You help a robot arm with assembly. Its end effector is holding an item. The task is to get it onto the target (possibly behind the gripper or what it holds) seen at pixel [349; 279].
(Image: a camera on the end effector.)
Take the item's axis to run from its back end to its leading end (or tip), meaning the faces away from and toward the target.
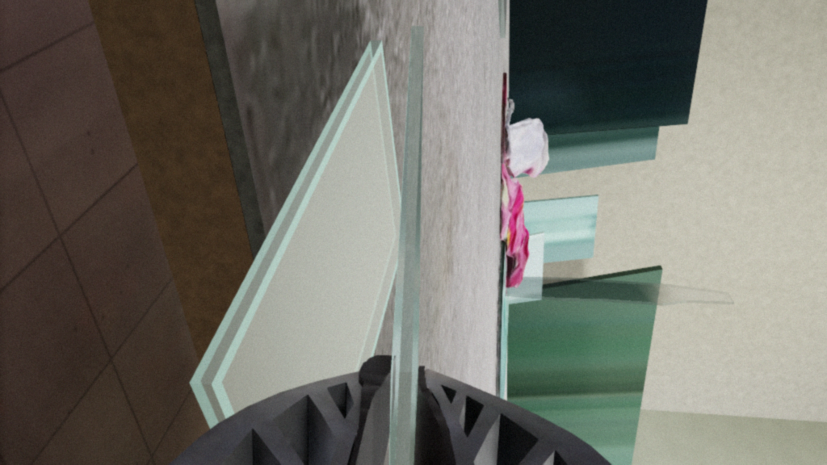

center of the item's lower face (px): [401, 279]
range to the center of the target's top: 20.4 cm
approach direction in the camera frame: [-0.98, -0.03, 0.17]
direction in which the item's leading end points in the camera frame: [-1.00, -0.03, 0.00]
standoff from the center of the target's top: 18 mm
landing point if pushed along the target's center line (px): [339, 277]
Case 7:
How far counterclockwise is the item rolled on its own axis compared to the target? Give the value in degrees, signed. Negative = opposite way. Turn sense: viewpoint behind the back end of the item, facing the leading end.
-2.6
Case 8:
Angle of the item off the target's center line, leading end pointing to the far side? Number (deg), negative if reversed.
-10.0
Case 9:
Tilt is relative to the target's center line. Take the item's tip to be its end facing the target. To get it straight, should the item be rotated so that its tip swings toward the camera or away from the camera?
Away from the camera
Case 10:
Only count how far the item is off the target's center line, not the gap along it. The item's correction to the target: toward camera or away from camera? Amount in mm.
Away from camera, 12 mm.
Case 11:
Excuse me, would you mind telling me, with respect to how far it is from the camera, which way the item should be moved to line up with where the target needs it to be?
Farther from the camera
